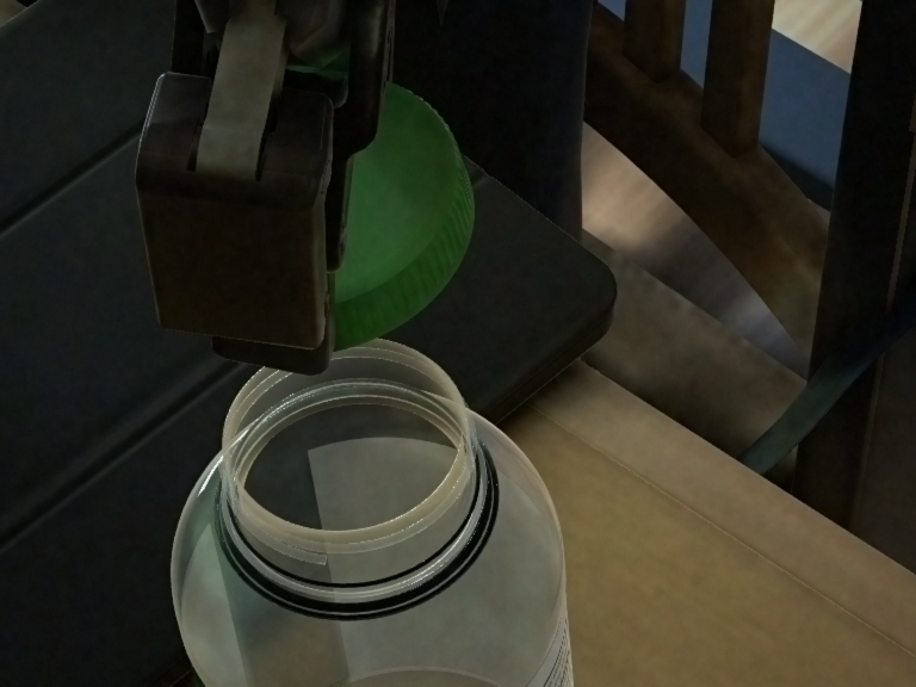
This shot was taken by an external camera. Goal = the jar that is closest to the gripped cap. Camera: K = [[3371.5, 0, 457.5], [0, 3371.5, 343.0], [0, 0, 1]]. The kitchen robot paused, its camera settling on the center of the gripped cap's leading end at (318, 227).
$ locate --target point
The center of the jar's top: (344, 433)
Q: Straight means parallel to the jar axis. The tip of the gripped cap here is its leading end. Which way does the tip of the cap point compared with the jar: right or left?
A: Right

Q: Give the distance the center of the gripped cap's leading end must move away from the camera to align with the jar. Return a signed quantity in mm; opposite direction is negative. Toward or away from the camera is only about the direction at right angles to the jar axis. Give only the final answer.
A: -21.6

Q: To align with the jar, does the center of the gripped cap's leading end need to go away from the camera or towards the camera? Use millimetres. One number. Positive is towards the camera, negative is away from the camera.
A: +21.6
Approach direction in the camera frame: [0.07, 0.61, 0.79]
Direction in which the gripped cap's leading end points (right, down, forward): [0.18, 0.59, 0.79]
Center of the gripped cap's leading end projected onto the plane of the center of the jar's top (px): (337, 344)
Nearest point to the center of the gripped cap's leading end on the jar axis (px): (325, 317)
